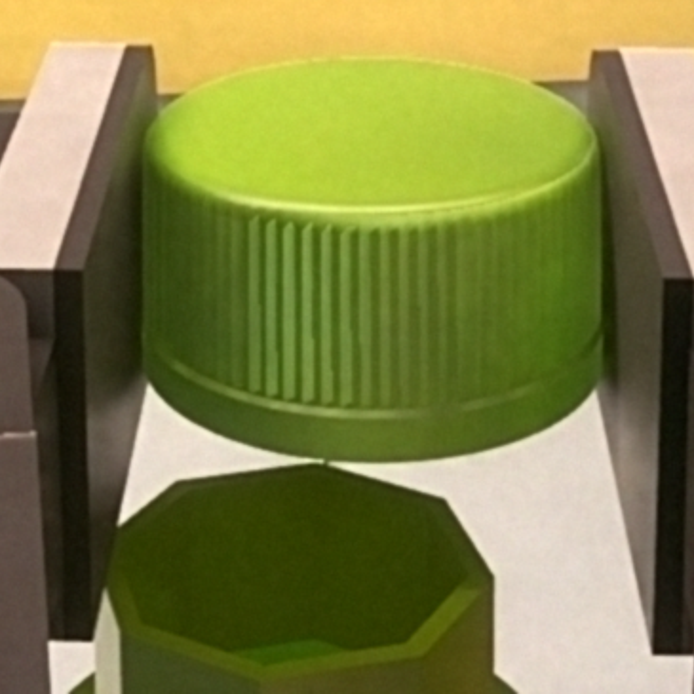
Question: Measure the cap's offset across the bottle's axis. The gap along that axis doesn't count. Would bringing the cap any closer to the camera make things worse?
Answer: No

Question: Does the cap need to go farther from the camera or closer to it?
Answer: Closer to the camera, by 12.2 mm.

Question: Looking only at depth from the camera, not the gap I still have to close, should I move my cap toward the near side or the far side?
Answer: Toward the near side.

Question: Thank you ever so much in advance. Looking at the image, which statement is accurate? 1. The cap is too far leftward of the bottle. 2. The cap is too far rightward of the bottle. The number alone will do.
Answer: 2
